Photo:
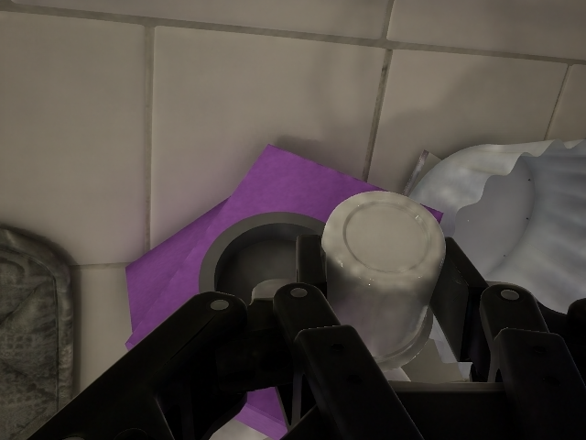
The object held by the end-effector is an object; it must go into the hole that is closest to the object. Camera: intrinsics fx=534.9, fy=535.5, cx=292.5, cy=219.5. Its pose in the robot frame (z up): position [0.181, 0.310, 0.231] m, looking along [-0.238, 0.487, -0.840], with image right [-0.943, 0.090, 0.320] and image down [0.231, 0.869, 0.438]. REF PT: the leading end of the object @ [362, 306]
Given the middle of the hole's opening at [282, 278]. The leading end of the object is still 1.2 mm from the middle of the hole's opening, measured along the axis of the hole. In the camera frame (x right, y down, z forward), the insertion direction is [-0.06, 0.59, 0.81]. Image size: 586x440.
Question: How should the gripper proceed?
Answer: Move the object 30.4 mm left and 4.2 mm away from the camera. Then guide it straight in.
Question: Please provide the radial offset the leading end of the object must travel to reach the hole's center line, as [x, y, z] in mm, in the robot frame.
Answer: [23.6, -8.7, -17.6]
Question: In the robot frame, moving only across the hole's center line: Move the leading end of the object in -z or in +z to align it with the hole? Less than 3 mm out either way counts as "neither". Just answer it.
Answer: -z
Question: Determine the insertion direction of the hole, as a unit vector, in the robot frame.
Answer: [0.00, 0.90, -0.44]
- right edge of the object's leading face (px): [432, 321]
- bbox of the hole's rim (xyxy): [213, 223, 350, 343]
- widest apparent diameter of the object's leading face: 141 px
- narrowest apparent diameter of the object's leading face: 123 px
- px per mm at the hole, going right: 2.7
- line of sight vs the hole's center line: 30°
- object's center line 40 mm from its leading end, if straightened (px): [385, 244]
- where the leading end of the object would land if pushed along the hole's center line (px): [362, 307]
